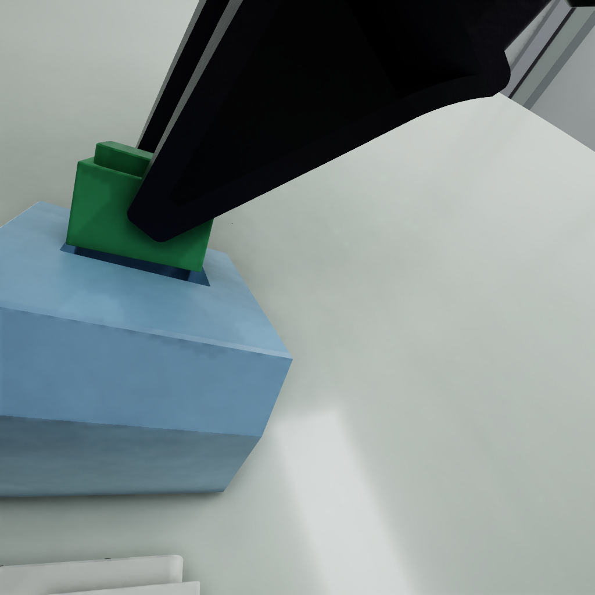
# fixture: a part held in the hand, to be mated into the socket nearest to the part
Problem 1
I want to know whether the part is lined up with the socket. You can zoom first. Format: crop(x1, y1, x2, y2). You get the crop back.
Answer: crop(0, 50, 330, 380)
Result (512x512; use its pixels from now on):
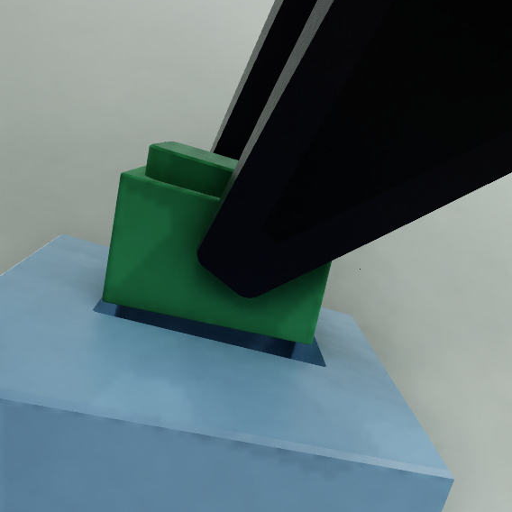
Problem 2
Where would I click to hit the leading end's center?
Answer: (219, 300)
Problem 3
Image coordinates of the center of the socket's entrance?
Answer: (219, 311)
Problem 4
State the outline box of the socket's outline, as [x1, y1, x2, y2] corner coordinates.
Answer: [91, 262, 326, 367]
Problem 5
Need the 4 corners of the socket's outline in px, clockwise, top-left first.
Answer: (126, 262), (304, 311), (326, 367), (91, 311)
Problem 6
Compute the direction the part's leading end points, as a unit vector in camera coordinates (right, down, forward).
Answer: [-0.30, 0.91, 0.28]
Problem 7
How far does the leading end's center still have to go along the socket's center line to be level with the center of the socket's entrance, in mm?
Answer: 1.6 mm
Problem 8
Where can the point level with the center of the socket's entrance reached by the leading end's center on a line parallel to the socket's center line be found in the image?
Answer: (217, 308)
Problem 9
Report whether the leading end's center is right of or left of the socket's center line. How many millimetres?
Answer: 0.5 mm left
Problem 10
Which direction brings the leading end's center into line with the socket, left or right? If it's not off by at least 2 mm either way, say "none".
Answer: none
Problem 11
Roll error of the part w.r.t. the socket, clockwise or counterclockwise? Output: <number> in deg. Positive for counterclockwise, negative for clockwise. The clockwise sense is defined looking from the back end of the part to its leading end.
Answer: -3
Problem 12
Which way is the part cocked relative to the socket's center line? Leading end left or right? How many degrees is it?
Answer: 3° right
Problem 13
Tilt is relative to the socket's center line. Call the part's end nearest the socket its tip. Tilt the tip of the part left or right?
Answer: Left
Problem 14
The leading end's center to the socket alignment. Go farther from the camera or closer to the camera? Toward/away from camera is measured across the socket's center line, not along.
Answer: Closer
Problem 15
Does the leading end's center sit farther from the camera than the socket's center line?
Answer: Yes
